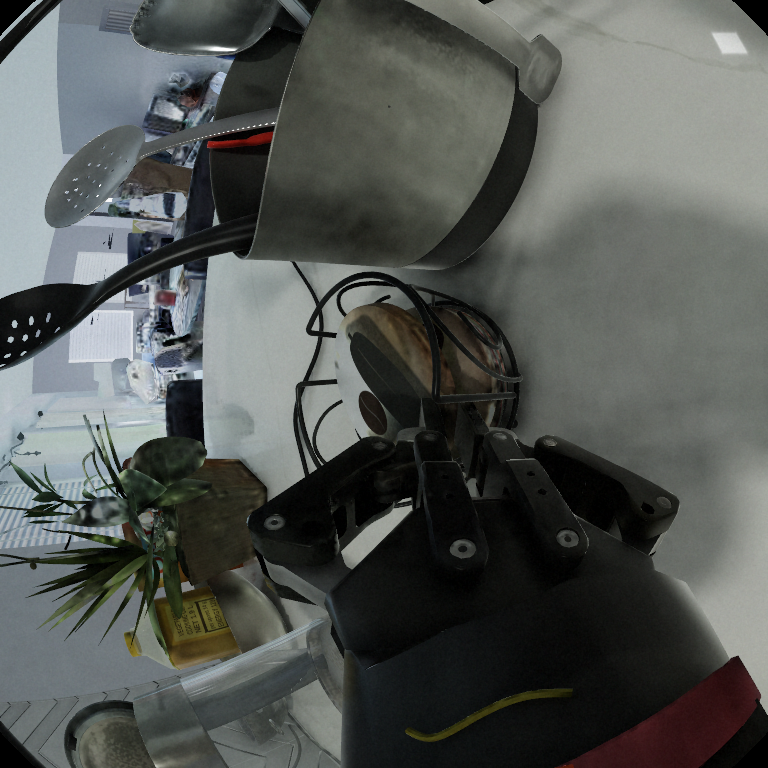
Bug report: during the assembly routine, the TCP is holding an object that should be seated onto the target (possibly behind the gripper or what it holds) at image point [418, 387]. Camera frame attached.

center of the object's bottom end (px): (393, 388)
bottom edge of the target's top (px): (423, 467)
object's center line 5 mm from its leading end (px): (386, 391)
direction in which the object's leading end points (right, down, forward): [0.78, -0.31, 0.54]
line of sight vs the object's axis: 56°
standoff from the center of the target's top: 20.8 mm
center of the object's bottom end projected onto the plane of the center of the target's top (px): (417, 386)
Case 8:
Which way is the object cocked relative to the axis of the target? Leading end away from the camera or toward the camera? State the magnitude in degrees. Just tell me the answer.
toward, 10°
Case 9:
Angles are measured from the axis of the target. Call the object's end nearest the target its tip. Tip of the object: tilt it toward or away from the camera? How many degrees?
Away, 10°
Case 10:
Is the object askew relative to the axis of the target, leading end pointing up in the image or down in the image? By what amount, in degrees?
up, 15°
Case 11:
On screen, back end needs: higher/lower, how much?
Higher, 15°
